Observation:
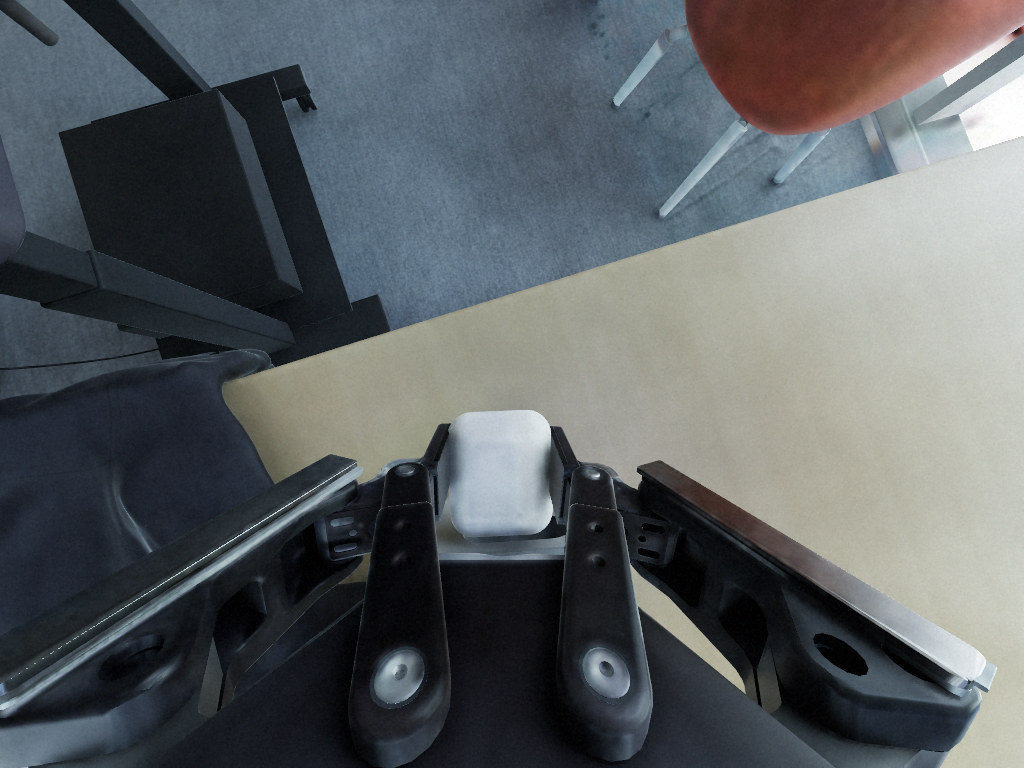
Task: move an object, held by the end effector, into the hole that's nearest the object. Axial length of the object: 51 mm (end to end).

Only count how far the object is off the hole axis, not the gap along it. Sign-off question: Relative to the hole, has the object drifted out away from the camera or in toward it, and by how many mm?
In toward the camera, 5.5 mm

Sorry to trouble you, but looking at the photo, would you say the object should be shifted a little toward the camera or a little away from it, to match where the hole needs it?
away

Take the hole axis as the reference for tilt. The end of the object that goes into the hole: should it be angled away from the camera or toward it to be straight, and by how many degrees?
Toward the camera, 9.0°

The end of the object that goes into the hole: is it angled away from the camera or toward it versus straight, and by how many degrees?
Away from the camera, 9.0°

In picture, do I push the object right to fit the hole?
Yes

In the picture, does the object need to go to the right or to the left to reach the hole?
It needs to go to the right.
